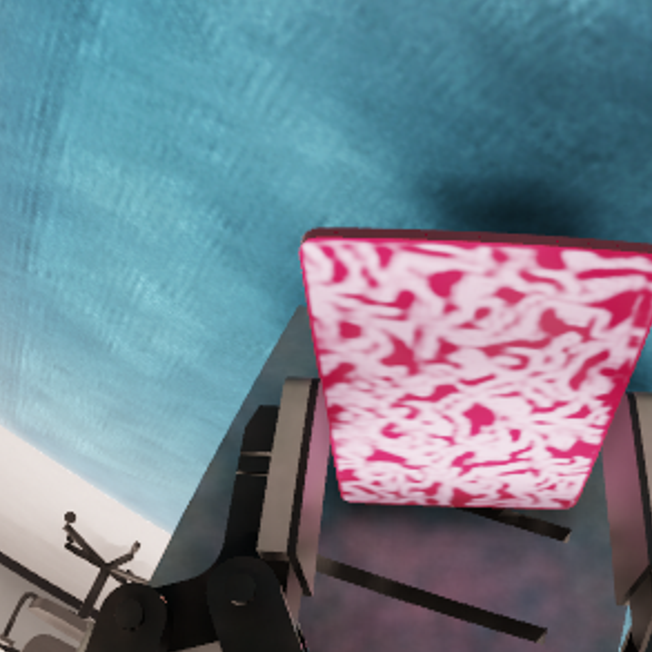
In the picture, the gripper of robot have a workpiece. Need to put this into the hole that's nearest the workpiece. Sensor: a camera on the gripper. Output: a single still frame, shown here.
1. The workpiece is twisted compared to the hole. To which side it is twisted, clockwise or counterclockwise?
Counterclockwise
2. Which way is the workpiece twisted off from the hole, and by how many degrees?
Counterclockwise, 16°
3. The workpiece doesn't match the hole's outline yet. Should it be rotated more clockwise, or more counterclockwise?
It should be rotated more clockwise.
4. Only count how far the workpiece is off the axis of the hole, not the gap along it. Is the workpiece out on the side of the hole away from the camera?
No
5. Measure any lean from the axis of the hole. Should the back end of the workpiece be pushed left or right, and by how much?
Right, 4°
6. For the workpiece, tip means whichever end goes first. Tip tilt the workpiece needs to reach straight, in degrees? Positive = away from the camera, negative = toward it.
-2°
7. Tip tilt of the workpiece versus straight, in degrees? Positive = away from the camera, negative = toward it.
+2°
